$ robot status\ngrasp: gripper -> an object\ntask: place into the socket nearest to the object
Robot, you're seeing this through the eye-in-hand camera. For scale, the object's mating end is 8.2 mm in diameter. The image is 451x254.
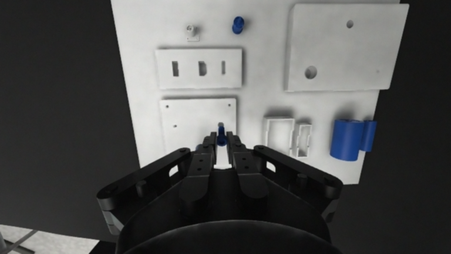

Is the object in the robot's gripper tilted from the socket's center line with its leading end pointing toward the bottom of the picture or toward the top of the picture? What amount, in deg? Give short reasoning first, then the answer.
Leading end at (221, 128)
20 mm back along its center line: (221, 137)
If it were straight, that would be at (221, 132)
The difference has a component of 6.2 px toward the bottom of the picture
At about 0.79 px/mm, that's 6.2 / 0.79 = 7.8 mm
Its back end leans asin(7.8 / 20) = 23° that way, so its leading end points toward the top of the picture
Answer: up, 23°
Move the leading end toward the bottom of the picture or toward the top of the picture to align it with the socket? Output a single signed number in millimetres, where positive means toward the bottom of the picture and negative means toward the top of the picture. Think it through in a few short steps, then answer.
Leading end at (221, 128), socket at (220, 125)
Gap along the axis ≈ 22.3 mm
Pushed straight in, it lands at (221, 125)
Its miss has a component of 0.1 px toward the top of the picture
Scale that way ≈ 0.65 px/mm
Offset = 0.1 / 0.65 = 0.2 mm
Answer: 0.2
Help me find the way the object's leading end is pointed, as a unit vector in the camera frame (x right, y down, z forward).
[-0.05, -0.58, 0.81]
